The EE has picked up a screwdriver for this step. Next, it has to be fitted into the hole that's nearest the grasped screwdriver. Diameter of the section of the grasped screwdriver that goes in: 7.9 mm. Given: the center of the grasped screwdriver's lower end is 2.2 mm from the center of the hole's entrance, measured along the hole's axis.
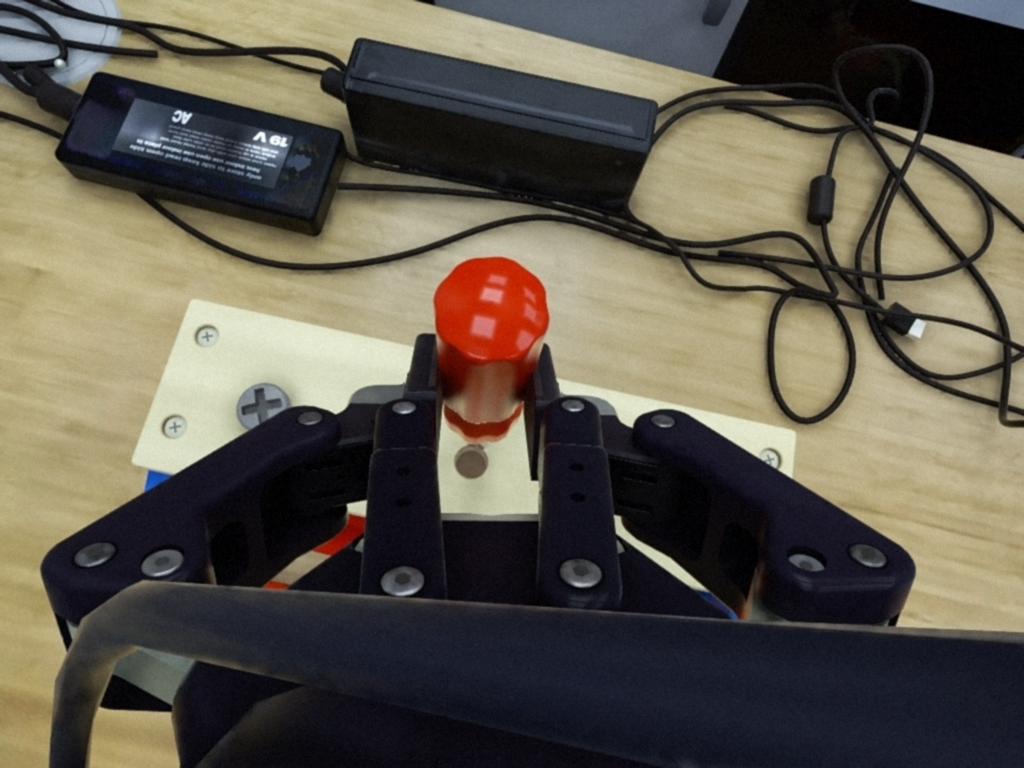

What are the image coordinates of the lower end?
(478, 442)
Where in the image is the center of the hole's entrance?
(471, 461)
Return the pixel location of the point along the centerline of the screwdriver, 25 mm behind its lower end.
(479, 426)
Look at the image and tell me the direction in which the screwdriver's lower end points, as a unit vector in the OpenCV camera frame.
[-0.07, 0.30, 0.95]
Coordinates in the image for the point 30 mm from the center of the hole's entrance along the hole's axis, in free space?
(472, 446)
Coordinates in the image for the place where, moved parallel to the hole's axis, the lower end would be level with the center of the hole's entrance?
(477, 443)
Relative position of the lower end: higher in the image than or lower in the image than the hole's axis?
higher
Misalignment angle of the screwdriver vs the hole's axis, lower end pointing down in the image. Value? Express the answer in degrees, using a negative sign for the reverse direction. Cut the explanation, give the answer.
1.1
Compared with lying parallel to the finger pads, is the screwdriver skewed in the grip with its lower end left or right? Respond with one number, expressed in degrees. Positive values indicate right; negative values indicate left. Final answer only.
-0.6
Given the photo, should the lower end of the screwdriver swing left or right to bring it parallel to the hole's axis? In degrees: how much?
0.0°
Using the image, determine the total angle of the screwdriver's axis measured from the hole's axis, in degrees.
1.1
